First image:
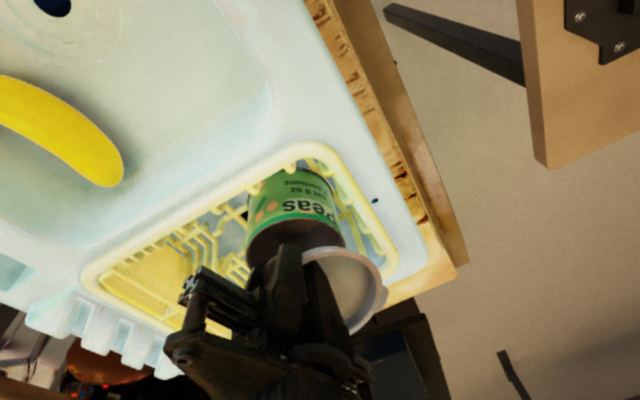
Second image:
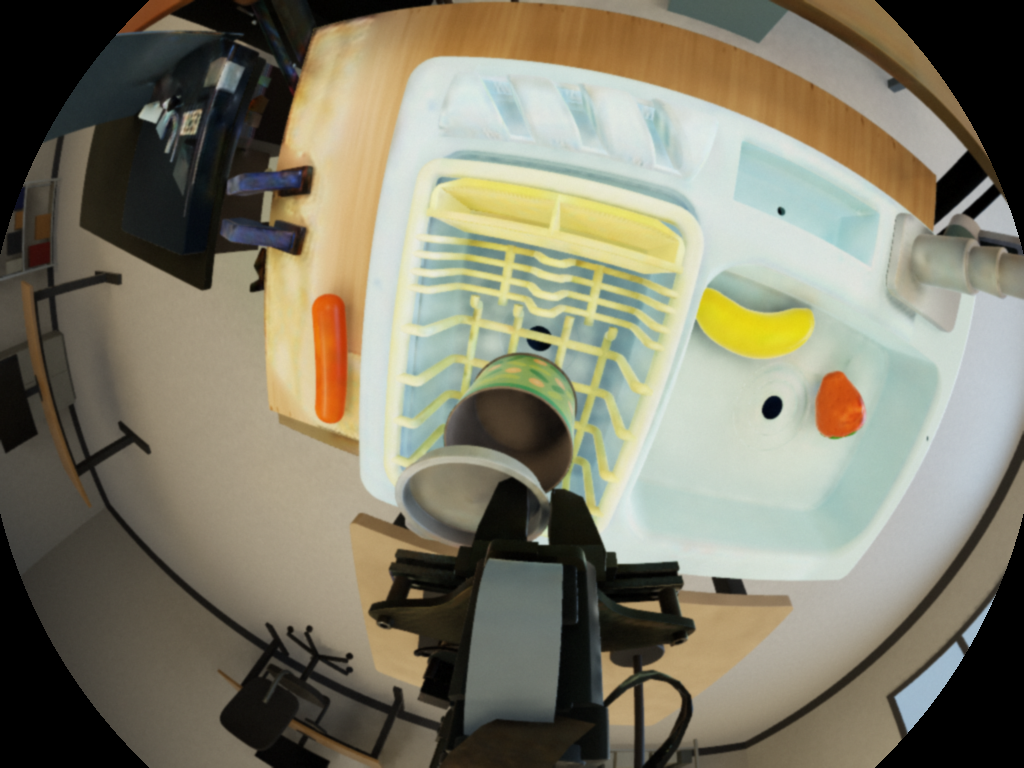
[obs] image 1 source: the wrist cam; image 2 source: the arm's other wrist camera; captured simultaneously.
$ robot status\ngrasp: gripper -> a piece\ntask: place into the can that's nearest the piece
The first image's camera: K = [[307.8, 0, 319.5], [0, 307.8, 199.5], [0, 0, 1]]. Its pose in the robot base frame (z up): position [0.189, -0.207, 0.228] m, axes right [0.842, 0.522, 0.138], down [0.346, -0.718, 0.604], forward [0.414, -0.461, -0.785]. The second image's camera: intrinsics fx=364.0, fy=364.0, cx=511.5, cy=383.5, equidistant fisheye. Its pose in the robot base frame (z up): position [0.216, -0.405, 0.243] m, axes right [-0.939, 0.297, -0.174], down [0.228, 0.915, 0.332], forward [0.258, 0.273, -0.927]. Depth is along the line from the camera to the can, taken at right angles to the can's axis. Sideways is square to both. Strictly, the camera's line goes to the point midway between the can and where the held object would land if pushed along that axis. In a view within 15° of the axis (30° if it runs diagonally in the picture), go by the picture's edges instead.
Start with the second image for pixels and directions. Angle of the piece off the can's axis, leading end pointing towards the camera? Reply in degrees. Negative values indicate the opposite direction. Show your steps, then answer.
If it were straight, the piece would be seen about 40° from end-on
It's seen about 52° from end-on
Its tail end leans 52 - 40 = 12° farther from the camera, so its leading end points closer to the camera
=> +12
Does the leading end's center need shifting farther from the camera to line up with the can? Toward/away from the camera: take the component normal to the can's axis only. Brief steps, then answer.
The second image: leading end at x=474, y=493, can at x=506, y=448
The first image: leading end at x=322, y=289, can at x=296, y=255
Let g be the gap along the axis, d the offset away from the second image's camera, and s the offset to the right in the second image
s ≈ -5.5 mm
In the second image it looks 23.5 mm out along the axis: 0.52 g + 0.85 d + 0.03 s = 23.5
In the first image it looks 20.7 mm out along the axis: 0.74 g - 0.22 d - 0.64 s = 20.7
Solving: g = 26.6 mm, d = 11.5 mm
=> no
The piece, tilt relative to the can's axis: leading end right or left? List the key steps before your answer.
Leading end at x=474, y=493
10 mm back along its center line: x=470, y=511
If it were straight, that would be at x=468, y=507
The difference has a component of 4.0 px right
At about 2.42 px/mm, that's 4.0 / 2.42 = 1.7 mm
Its tail end leans asin(1.7 / 10) = 10° that way, so its leading end points left
=> left
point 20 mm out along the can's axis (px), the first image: x=299, y=281
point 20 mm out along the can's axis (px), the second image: x=497, y=470
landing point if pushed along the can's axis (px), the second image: x=488, y=462
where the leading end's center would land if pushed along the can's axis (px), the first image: x=316, y=255
